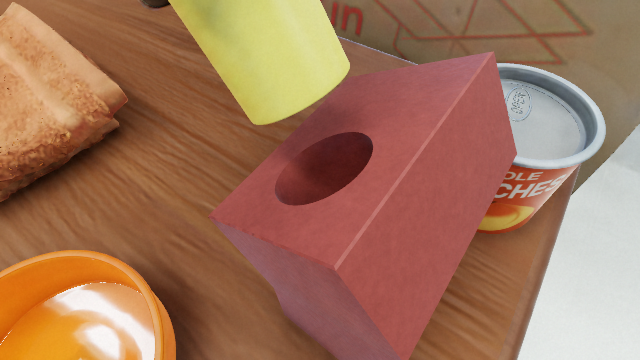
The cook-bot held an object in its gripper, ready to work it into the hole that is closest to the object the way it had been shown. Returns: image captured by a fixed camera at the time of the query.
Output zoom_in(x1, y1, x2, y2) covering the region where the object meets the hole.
zoom_in(230, 0, 550, 320)
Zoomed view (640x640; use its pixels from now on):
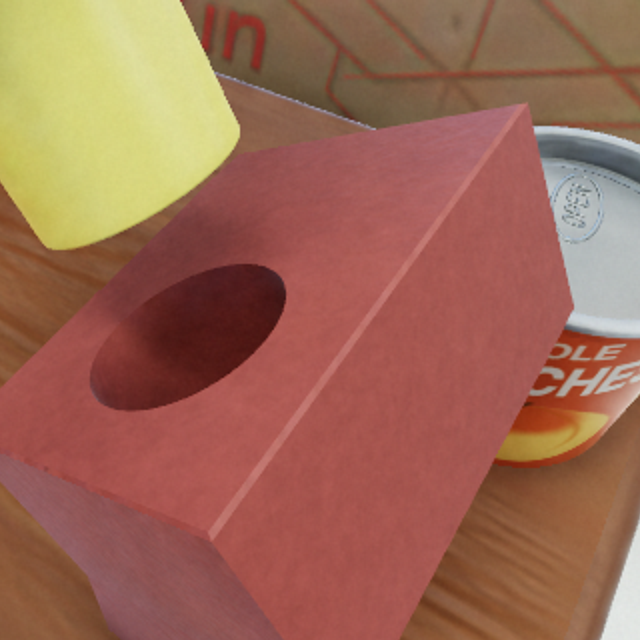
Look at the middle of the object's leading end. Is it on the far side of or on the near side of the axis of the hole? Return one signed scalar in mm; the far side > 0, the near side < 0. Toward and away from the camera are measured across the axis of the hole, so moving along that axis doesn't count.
3.8
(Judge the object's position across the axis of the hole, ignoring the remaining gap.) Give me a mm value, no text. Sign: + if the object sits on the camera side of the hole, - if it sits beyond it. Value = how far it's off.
-3.8
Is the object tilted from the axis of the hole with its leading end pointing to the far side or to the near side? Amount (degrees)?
near side, 1°
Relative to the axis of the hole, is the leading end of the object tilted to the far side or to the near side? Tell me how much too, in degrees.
near side, 1°
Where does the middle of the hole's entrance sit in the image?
[183, 331]
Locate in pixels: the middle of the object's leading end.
[138, 184]
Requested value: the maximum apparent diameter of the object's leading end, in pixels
227 px
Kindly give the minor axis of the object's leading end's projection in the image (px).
62 px
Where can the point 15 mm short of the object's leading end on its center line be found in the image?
[77, 76]
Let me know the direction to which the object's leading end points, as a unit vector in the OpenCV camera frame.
[0.47, 0.74, 0.49]
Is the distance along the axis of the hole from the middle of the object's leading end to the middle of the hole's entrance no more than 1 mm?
no
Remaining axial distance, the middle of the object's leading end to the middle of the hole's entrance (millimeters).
20.3 mm
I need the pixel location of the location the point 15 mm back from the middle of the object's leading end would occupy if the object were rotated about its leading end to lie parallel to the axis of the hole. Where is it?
[77, 76]
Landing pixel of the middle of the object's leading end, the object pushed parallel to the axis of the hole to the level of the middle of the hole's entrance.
[207, 303]
